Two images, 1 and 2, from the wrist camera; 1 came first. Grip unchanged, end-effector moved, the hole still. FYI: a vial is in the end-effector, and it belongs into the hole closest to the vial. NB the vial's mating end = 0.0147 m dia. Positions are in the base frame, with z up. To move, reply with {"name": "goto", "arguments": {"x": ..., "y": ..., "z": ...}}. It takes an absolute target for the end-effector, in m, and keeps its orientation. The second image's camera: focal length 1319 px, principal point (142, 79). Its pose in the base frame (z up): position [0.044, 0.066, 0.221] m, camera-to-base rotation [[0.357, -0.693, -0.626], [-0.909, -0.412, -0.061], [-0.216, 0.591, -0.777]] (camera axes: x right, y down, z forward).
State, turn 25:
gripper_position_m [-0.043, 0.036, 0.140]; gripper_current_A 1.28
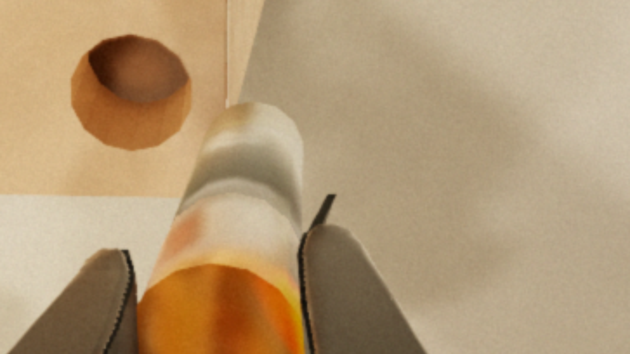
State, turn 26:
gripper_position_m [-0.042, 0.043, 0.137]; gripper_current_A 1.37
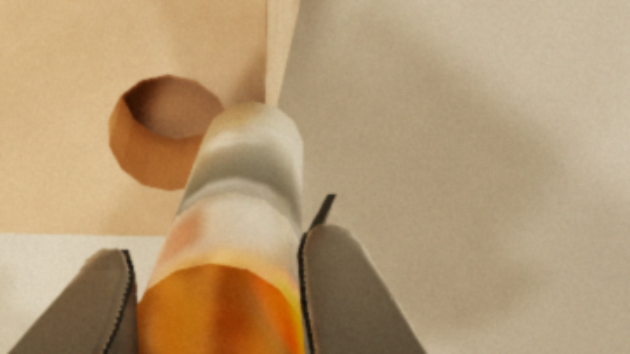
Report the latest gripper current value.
1.37 A
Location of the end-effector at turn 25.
[-0.043, 0.036, 0.140]
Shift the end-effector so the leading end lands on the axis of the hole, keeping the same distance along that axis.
{"name": "goto", "arguments": {"x": -0.045, "y": 0.055, "z": 0.138}}
